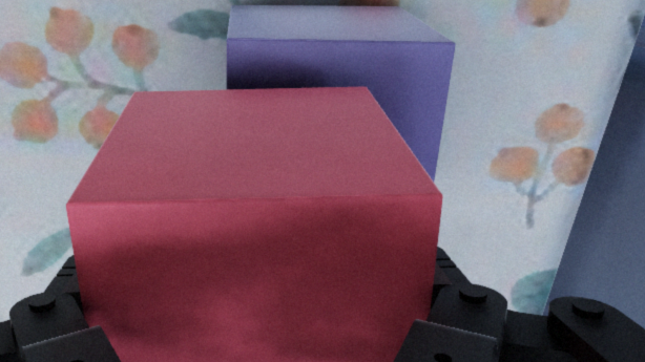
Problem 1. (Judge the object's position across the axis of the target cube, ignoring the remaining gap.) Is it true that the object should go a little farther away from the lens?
No
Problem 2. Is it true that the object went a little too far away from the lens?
Yes
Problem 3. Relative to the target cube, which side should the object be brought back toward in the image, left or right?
Right
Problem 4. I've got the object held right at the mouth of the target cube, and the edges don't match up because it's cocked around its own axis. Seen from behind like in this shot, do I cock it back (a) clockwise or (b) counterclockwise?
a
